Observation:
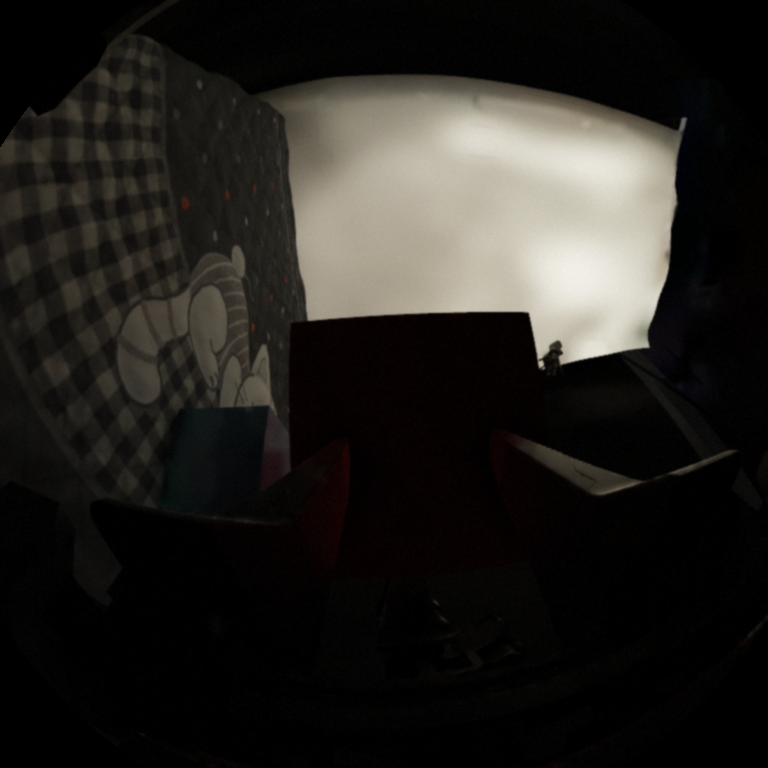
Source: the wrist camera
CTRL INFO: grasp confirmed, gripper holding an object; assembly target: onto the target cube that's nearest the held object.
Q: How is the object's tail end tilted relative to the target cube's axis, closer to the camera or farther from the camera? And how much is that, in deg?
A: closer, 1 degree

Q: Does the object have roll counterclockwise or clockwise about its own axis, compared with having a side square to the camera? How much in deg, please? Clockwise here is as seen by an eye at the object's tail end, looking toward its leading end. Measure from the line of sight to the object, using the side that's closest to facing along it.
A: 0 degrees

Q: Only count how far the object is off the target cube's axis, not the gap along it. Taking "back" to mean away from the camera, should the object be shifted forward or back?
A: back

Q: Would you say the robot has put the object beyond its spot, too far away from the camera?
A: No

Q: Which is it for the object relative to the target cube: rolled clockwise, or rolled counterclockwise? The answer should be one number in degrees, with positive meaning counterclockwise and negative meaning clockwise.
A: 20

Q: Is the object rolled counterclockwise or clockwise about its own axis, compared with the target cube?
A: counterclockwise

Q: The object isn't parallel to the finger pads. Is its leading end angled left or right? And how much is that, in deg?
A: left, 89 degrees

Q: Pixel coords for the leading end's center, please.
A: (318, 450)

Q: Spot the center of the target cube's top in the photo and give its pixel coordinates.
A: (281, 474)

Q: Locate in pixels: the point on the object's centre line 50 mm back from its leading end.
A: (414, 445)

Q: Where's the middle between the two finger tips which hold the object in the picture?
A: (421, 449)

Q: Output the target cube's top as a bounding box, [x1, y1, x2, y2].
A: [257, 404, 298, 531]

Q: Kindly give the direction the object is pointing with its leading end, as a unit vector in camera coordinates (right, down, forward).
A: [-1.00, 0.05, 0.01]

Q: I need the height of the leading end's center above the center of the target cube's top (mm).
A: 25 mm

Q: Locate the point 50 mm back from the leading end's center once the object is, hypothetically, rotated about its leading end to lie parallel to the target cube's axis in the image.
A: (414, 445)

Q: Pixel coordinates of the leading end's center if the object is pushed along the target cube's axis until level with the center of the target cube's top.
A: (274, 450)

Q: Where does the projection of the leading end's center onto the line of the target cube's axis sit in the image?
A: (323, 474)
